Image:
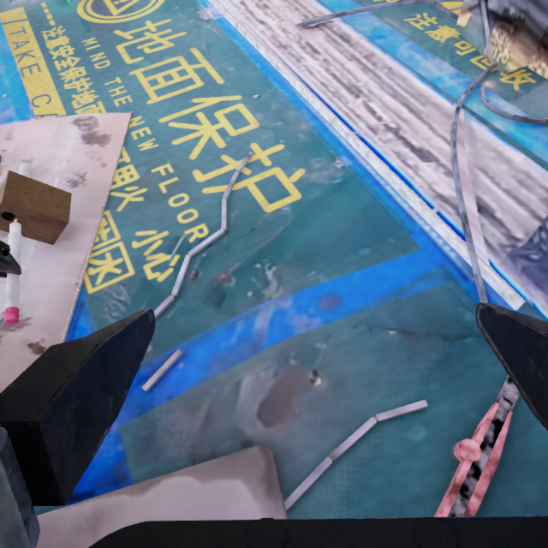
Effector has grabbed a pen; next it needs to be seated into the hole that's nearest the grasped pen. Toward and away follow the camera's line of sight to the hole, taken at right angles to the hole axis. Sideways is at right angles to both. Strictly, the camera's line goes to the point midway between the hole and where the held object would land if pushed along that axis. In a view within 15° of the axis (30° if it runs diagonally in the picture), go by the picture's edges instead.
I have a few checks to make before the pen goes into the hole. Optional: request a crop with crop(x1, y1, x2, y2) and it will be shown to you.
crop(0, 190, 100, 290)
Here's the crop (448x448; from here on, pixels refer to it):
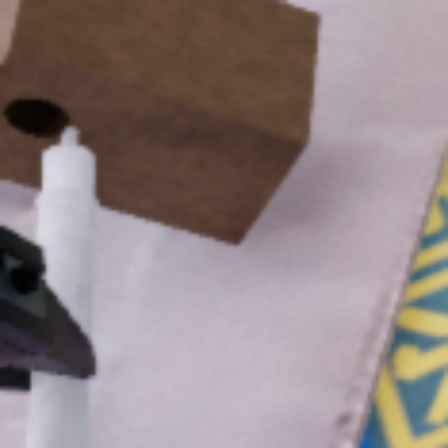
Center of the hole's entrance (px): x=37, y=117
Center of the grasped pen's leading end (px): x=70, y=128
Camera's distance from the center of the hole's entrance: 48.3 cm
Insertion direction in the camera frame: [-0.21, -0.81, 0.55]
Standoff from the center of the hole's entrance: 4 mm
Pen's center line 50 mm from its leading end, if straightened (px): x=36, y=306
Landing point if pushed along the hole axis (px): x=73, y=116

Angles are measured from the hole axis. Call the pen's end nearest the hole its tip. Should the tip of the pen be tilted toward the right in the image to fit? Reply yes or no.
yes

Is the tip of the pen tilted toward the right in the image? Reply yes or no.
no

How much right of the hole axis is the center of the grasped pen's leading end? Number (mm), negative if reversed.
6

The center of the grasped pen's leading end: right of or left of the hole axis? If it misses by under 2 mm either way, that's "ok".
Right

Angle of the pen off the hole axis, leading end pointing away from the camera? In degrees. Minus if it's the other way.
-1
